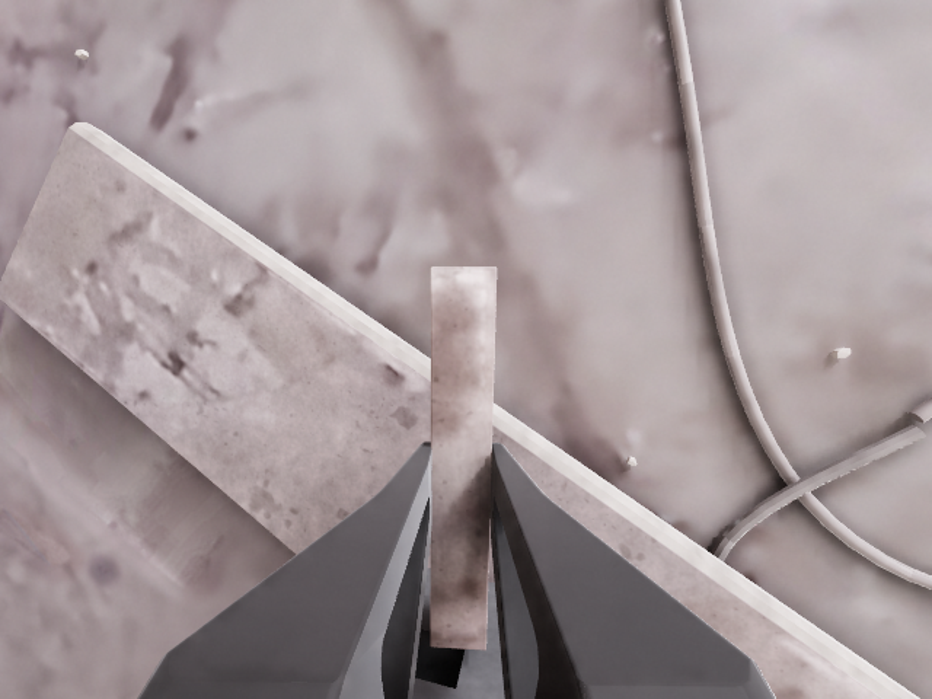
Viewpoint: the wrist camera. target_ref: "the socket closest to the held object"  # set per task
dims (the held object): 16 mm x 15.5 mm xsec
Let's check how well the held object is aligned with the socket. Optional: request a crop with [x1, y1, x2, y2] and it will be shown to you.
[250, 349, 600, 699]
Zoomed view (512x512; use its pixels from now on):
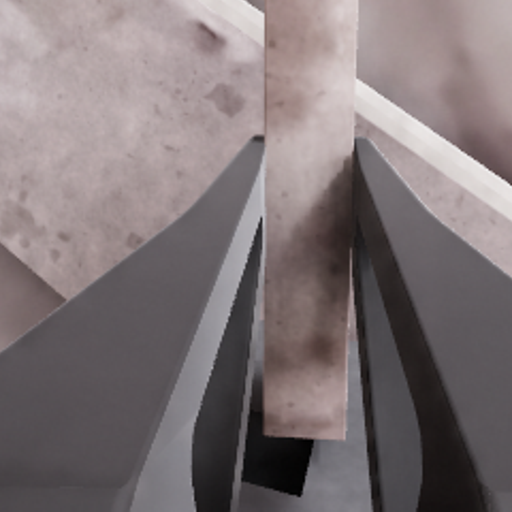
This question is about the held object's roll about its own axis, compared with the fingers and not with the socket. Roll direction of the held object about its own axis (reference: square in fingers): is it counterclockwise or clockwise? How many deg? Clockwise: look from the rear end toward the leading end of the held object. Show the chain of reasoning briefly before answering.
Across its leading end, its midline runs from x=267, y=404 to x=345, y=408
Square in the fingers, that would run from x=267, y=406 to x=345, y=406
So it's rolled about 2° clockwise
Answer: clockwise, 2°
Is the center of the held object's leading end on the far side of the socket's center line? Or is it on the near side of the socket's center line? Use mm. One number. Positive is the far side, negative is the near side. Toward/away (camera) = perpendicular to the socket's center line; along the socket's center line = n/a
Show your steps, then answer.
Leading end at x=306, y=406, socket at x=268, y=448
Gap along the axis ≈ 8.1 mm
Pushed straight in, it lands at x=302, y=442
Its miss has a component of 11.0 px to the far side
Scale that way ≈ 4.11 px/mm
Offset = 11.0 / 4.11 = 2.7 mm
Answer: +2.7
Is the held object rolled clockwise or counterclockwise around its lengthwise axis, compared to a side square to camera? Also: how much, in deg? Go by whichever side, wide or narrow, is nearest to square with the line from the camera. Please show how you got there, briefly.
Across its leading end, its midline runs from x=267, y=404 to x=345, y=408
Square to the camera, that would run from x=267, y=406 to x=345, y=406
So it's rolled about 2° clockwise
Answer: clockwise, 2°
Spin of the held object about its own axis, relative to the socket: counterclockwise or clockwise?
counterclockwise
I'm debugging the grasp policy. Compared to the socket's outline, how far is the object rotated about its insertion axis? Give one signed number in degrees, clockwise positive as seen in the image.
-9°
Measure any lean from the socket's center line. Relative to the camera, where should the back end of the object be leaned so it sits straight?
Away from the camera
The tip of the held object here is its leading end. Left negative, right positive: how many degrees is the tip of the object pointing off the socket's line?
5°
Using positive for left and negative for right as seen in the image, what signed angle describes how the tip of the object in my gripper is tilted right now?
-5°
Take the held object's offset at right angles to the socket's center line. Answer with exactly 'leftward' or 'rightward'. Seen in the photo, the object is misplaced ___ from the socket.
rightward
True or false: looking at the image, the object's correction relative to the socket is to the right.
False
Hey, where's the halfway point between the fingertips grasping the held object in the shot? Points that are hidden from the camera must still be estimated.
x=309, y=161
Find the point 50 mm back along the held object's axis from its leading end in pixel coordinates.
x=309, y=179
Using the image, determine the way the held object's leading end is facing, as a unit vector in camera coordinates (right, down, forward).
[-0.02, 0.99, 0.17]
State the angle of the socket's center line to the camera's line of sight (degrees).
47°
